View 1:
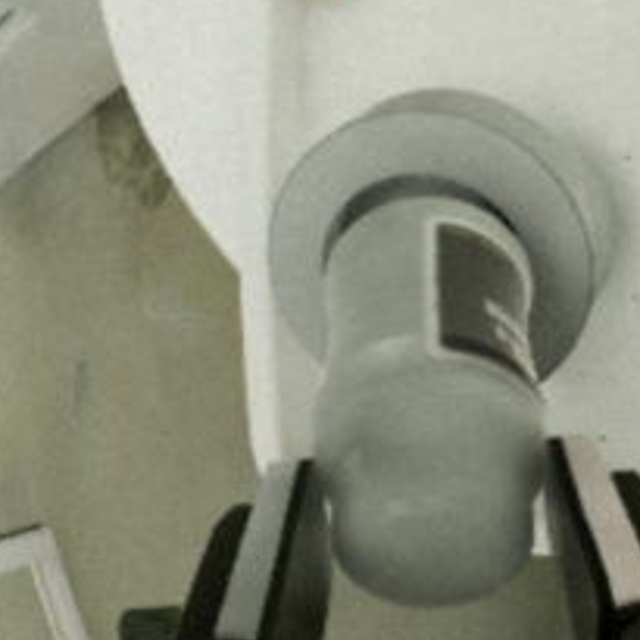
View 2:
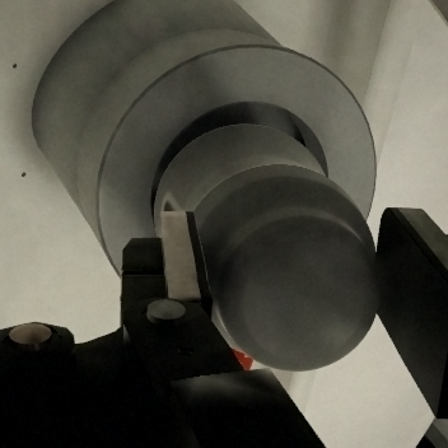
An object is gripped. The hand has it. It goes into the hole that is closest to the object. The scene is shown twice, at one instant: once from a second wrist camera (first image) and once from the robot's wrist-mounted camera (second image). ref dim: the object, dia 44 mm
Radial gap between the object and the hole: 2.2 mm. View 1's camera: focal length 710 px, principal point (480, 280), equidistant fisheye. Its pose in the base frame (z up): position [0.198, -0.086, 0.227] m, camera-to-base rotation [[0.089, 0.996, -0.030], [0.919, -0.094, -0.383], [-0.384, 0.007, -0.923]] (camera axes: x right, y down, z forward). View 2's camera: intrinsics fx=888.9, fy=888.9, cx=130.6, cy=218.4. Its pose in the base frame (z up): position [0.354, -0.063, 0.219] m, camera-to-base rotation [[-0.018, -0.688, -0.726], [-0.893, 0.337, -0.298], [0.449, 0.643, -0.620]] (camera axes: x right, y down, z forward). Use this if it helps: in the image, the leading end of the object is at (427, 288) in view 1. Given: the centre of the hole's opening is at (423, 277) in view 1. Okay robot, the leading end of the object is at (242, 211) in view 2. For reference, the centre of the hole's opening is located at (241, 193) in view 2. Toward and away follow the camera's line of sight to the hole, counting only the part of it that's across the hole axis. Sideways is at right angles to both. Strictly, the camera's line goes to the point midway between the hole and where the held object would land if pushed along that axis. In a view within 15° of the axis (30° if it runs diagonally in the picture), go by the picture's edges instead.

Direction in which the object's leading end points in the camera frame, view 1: [-0.07, -0.52, 0.85]
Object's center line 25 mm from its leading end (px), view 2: (259, 236)
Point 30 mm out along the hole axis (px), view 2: (286, 234)
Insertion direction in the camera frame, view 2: [-0.23, -0.33, 0.91]
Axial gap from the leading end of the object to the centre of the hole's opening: 9.2 mm
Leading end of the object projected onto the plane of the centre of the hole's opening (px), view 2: (229, 200)
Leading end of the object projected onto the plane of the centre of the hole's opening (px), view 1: (436, 271)

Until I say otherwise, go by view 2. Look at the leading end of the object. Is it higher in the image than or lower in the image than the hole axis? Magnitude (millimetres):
Lower, 1.5 mm

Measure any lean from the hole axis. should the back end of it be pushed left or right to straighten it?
right

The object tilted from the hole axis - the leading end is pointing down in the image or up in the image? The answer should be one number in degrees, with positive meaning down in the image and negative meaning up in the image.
7

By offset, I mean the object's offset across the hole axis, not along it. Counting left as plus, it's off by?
3.1 mm
